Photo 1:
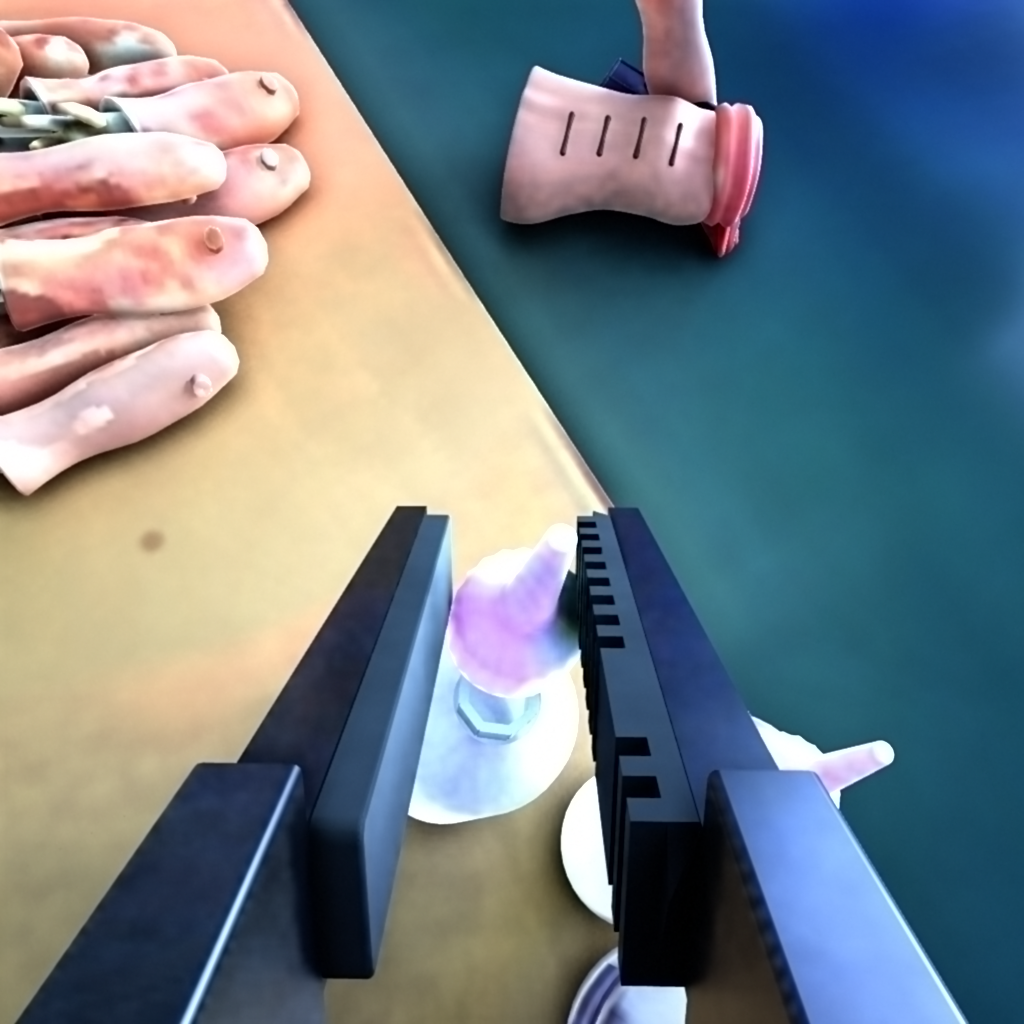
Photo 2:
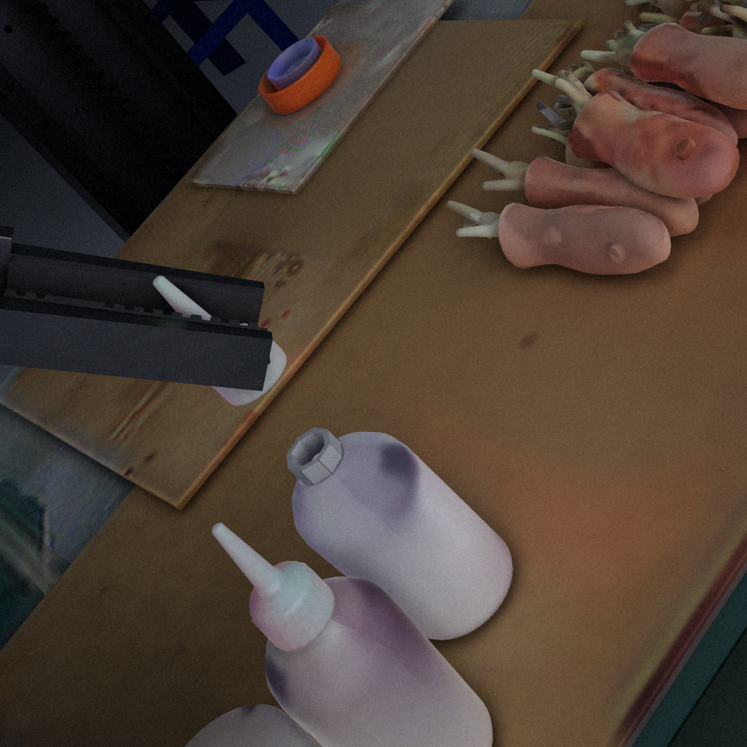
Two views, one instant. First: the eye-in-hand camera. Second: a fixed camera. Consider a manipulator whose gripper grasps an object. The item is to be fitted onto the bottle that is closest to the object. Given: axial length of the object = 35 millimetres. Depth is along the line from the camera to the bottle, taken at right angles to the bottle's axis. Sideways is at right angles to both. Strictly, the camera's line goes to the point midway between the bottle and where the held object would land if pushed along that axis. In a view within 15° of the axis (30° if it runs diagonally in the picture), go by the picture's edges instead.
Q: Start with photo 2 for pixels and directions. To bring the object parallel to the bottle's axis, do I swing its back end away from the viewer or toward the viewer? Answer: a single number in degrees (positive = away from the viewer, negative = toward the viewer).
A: 1
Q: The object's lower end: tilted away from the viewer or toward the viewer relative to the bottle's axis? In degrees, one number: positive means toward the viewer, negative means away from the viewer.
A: -1
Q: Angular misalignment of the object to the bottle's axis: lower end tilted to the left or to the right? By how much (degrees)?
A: right, 1 degree
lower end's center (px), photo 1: [510, 633]
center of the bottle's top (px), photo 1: [499, 692]
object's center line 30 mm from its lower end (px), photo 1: [548, 554]
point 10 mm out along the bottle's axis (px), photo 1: [505, 678]
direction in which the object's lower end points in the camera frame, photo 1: [-0.12, 0.39, 0.91]
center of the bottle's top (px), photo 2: [307, 448]
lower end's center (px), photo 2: [258, 378]
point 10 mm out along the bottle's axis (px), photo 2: [282, 422]
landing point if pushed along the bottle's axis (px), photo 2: [317, 439]
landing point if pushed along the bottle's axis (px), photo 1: [495, 672]
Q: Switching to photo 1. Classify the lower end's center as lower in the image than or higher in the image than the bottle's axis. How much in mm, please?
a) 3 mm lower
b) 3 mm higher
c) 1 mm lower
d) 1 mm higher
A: b
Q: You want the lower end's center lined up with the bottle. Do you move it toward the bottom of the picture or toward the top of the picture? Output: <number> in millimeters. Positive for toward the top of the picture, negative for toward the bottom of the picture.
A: -3
